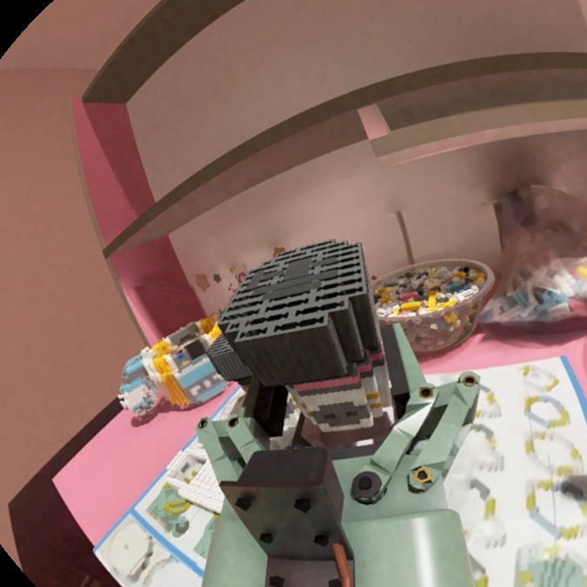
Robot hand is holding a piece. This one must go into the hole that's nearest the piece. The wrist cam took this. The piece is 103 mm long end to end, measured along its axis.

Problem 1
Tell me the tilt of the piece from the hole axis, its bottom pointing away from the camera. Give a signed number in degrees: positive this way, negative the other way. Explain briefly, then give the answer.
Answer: If it were straight, the piece would be seen about 52° from end-on
It's seen about 39° from end-on
Its tail end leans 52 - 39 = 13° toward the camera, so its bottom points away from the camera
=> +13
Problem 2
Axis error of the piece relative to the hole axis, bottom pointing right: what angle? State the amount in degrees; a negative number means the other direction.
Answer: 0
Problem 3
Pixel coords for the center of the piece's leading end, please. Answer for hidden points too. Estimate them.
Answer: (348, 398)
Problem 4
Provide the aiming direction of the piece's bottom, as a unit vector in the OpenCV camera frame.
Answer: [0.28, 0.81, 0.52]
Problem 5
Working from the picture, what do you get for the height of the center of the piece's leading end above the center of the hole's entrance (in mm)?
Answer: 12.3
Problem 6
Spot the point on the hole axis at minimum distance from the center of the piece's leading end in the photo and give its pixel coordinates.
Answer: (348, 399)
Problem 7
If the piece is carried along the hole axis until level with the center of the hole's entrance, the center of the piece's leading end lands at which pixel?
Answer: (353, 410)
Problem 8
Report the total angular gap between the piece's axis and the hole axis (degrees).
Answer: 13
